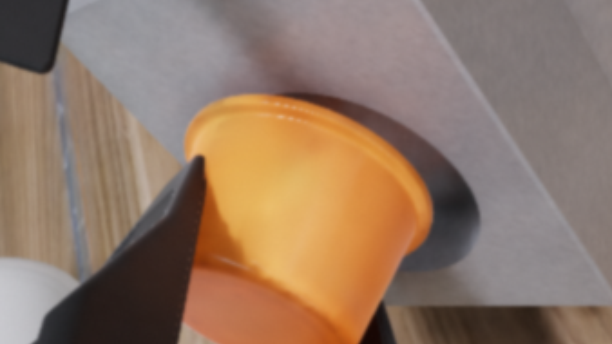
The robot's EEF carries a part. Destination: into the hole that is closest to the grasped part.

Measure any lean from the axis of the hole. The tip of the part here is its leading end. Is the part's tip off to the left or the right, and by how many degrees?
The left, 5°
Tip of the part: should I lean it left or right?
Right.
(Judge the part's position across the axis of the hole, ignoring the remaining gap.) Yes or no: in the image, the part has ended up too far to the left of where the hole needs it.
Yes
